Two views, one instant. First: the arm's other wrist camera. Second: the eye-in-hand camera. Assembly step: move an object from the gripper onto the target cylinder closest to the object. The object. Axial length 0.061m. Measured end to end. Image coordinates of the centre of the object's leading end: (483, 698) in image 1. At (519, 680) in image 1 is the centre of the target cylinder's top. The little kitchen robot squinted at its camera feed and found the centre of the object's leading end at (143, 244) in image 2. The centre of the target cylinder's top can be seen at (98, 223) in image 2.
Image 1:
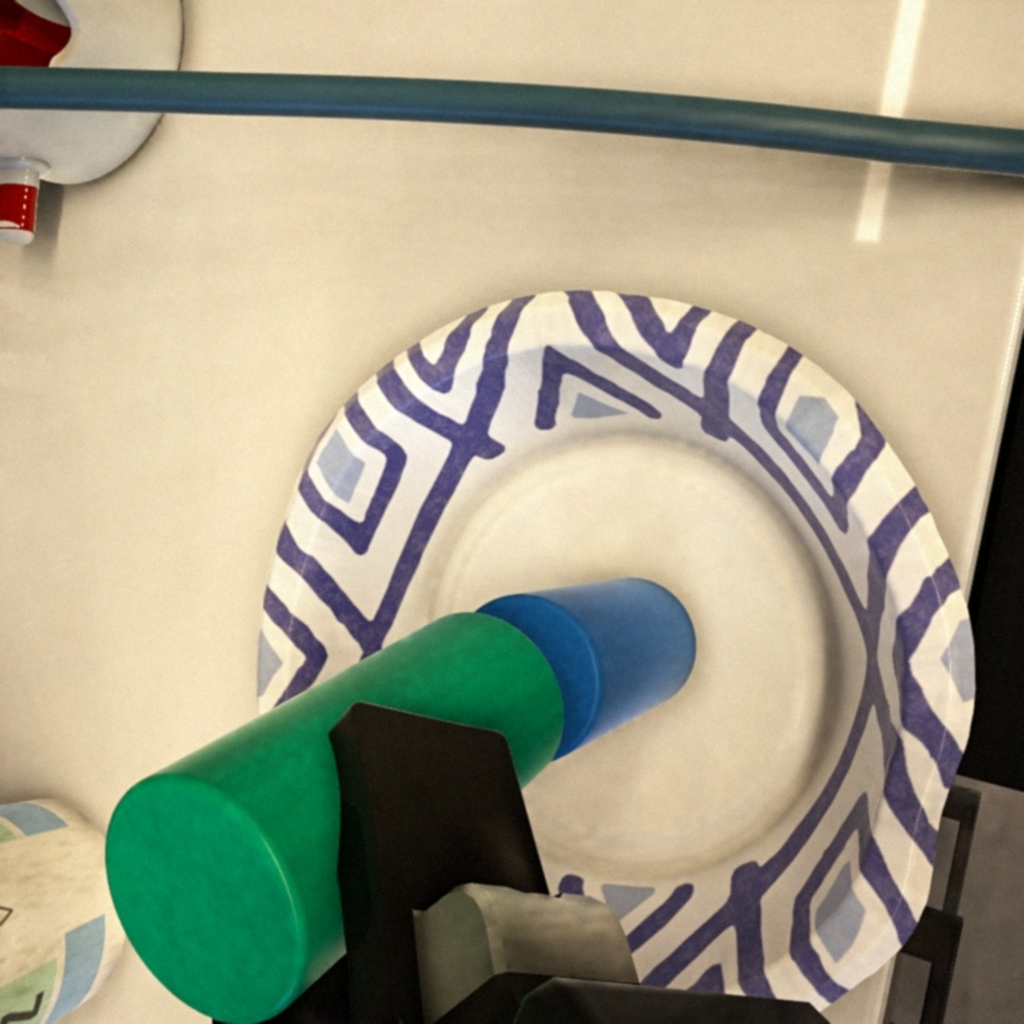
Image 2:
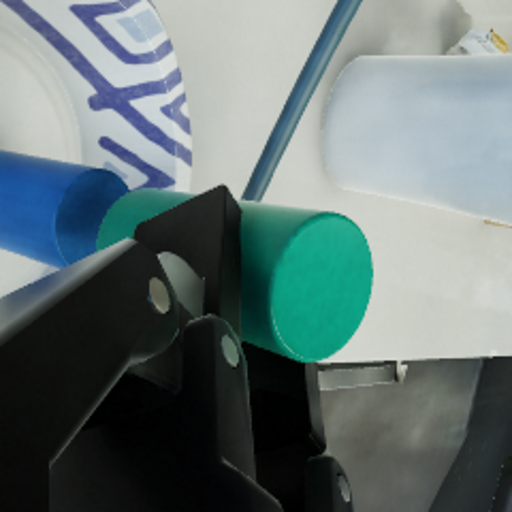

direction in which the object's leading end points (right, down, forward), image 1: [0.47, -0.20, 0.86]
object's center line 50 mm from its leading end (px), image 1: (264, 855)
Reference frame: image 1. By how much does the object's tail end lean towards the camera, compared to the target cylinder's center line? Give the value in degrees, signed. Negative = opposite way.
-8
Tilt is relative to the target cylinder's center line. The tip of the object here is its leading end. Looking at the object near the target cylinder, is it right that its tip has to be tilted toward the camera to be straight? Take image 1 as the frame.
No
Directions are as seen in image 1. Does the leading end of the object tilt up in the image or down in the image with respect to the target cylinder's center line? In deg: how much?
up, 11°
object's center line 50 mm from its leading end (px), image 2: (285, 279)
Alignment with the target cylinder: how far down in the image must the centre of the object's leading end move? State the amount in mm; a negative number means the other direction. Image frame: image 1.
-1.0
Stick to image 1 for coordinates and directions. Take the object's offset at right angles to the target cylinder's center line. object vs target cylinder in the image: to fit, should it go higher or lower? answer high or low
high
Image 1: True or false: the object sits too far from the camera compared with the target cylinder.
False
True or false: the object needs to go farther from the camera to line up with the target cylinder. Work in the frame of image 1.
True
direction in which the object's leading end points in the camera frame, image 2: [-0.61, -0.17, 0.78]
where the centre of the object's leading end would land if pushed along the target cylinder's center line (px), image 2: (96, 231)
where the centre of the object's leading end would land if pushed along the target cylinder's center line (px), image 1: (530, 682)
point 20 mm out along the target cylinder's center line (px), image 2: (152, 237)
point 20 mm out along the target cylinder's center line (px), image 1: (465, 697)
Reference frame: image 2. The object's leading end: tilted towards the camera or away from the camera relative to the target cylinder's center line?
away
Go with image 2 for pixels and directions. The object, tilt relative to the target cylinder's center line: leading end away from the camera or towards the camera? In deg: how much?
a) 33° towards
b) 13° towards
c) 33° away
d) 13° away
d
